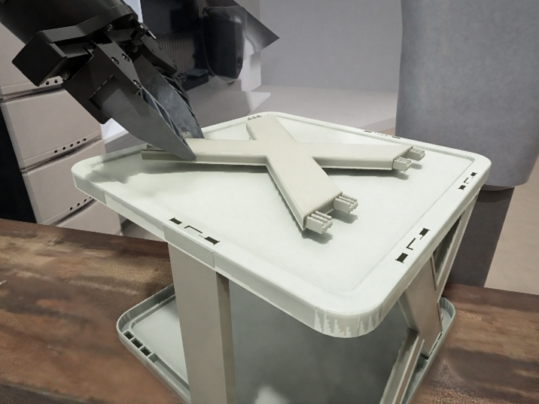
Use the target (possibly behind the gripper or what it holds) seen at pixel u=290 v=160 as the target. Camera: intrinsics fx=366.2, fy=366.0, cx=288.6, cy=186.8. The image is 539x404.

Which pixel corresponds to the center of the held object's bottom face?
[282, 158]
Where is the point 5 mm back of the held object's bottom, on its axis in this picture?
[282, 152]
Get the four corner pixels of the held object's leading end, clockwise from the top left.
[134, 157], [264, 120], [424, 158], [319, 238]
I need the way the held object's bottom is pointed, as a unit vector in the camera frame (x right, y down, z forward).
[-0.02, 0.90, 0.43]
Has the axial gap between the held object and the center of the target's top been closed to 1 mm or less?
no
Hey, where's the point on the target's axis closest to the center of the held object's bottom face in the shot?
[290, 155]
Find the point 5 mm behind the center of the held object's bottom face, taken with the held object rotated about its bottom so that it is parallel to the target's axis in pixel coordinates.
[282, 152]
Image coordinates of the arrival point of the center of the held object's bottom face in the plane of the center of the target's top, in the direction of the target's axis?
[282, 164]
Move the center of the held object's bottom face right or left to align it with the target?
right
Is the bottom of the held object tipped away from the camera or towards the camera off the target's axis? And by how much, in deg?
away, 0.4 degrees
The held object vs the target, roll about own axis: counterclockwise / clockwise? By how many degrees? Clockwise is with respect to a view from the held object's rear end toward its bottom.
clockwise, 0.2 degrees
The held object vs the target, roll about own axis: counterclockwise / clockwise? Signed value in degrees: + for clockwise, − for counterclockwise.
0.2
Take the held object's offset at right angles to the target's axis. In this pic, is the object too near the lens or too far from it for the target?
Too near
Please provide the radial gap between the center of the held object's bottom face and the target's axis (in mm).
10 mm
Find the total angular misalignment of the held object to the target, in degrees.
0.5 degrees
